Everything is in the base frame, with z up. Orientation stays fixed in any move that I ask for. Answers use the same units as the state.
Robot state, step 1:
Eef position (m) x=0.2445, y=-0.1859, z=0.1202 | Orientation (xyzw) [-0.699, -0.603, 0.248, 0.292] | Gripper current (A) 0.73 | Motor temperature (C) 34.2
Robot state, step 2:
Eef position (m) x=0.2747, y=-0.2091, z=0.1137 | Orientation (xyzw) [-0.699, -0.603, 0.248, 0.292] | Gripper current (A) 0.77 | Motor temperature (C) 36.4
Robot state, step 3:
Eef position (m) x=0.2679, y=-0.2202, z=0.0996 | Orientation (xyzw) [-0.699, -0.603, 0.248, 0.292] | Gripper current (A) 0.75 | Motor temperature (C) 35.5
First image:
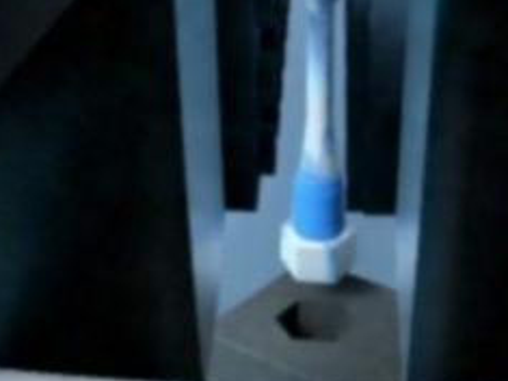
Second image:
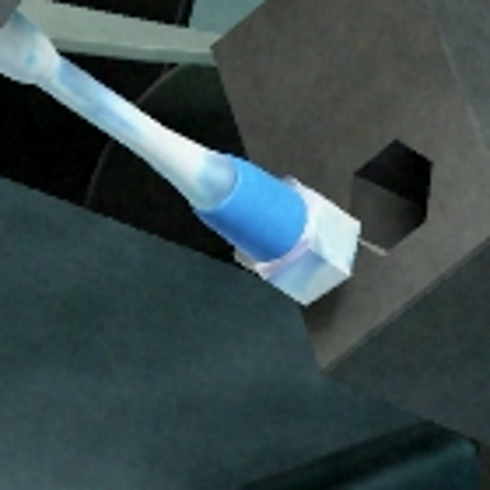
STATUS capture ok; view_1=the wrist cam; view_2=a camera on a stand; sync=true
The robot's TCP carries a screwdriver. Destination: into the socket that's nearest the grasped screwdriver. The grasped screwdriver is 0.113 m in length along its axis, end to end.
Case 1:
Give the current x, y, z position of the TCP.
x=0.2679, y=-0.2202, z=0.0996
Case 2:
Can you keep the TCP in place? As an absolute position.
x=0.2679, y=-0.2202, z=0.0996
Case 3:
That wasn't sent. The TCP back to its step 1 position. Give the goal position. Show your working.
Now at x=0.2679, y=-0.2202, z=0.0996
Move by x=-0.0234, y=0.0343, z=0.0206
x: 0.2679 - 0.0234 = 0.2445
y: -0.2202 + 0.0343 = -0.1859
z: 0.0996 + 0.0206 = 0.1202
Final answer: x=0.2445, y=-0.1859, z=0.1202
